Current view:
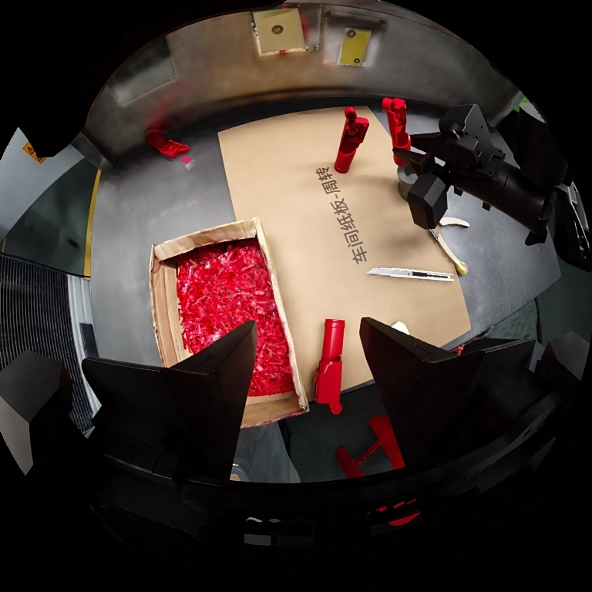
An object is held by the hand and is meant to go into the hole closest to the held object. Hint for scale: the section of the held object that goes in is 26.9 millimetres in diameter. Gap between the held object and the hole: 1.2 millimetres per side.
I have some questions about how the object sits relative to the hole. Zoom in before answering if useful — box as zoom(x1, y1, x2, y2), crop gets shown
zoom(370, 100, 470, 200)
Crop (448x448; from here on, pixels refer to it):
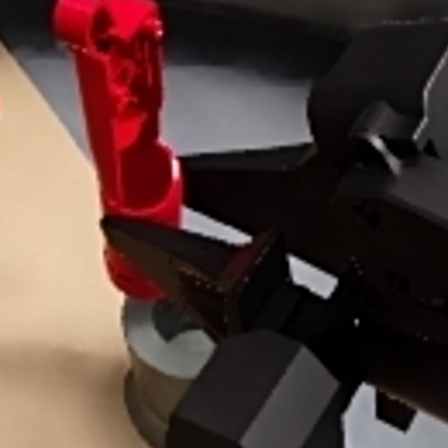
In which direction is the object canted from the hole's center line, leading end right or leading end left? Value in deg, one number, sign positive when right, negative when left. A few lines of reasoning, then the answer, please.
Leading end at (143, 271)
50 mm back along its center line: (139, 174)
If it were straight, that would be at (118, 174)
The difference has a component of 20.0 px right
At about 3.21 px/mm, that's 20.0 / 3.21 = 6.2 mm
Its back end leans asin(6.2 / 50) = 7° that way, so its leading end points left
So: -7
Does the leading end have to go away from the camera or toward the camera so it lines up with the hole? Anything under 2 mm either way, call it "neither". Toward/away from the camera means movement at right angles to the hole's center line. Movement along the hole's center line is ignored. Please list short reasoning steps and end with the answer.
Leading end at (143, 271), hole at (192, 316)
Gap along the axis ≈ 10.9 mm
Pushed straight in, it lands at (147, 290)
Its miss has a component of 30.6 px away from the camera
Scale that way ≈ 2.29 px/mm
Offset = 30.6 / 2.29 = 13.4 mm
So: Toward
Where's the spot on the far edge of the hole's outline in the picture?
(185, 283)
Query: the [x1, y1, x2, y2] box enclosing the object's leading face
[106, 243, 181, 301]
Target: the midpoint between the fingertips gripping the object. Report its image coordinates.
(124, 205)
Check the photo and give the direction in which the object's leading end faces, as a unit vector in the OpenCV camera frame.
[0.41, 0.08, 0.91]
